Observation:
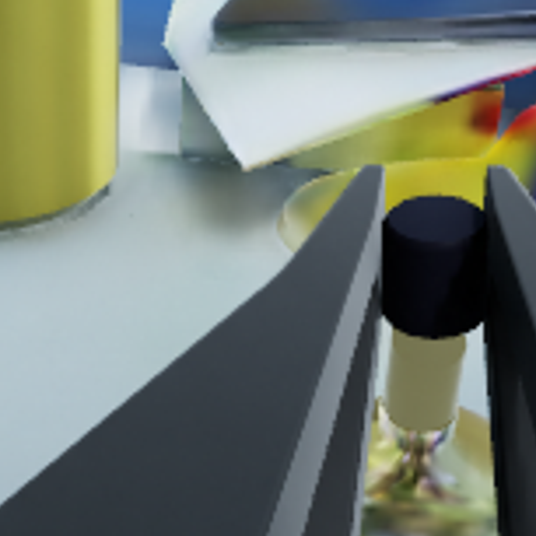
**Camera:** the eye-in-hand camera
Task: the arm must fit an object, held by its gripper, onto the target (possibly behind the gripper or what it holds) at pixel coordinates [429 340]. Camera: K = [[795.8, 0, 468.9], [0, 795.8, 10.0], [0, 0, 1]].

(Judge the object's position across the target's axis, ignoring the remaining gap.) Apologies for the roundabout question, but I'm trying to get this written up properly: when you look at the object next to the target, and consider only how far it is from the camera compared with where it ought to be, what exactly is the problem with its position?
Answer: It's too close to the camera

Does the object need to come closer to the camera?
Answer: No.

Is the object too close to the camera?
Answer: Yes.

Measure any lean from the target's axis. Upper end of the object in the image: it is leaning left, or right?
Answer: left

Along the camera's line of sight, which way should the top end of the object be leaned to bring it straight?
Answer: Toward the camera
